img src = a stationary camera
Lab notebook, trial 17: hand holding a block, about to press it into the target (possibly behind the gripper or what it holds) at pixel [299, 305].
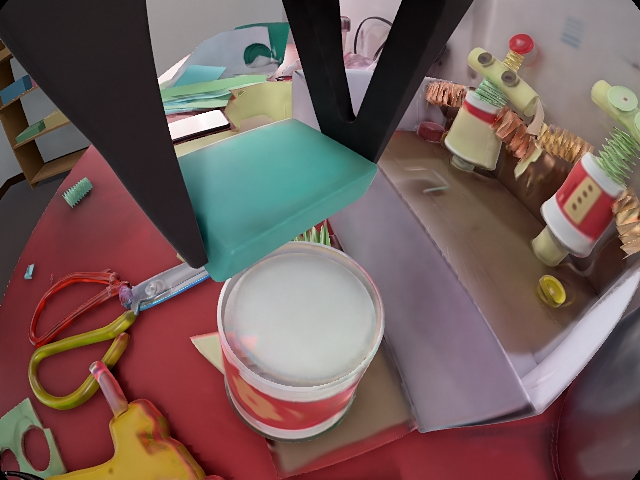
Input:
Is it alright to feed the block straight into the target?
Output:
Not yet. Shift the block 9.7 mm to the right and 18.8 mm nearer to the camera. Then guide it straight in.
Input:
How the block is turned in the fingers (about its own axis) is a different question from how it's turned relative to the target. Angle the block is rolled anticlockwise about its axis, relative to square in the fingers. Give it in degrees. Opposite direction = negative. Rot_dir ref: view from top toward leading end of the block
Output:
1
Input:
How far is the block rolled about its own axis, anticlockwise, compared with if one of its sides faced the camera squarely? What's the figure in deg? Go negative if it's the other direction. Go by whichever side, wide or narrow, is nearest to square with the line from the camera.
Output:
30
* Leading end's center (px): x=256, y=190
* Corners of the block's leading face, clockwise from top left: x=156, y=192, x=280, y=139, x=369, y=194, x=218, y=288
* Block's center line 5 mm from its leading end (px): x=255, y=175
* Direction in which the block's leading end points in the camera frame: [-0.08, 0.66, 0.74]
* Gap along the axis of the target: 29.9 mm
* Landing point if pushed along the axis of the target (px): x=265, y=260
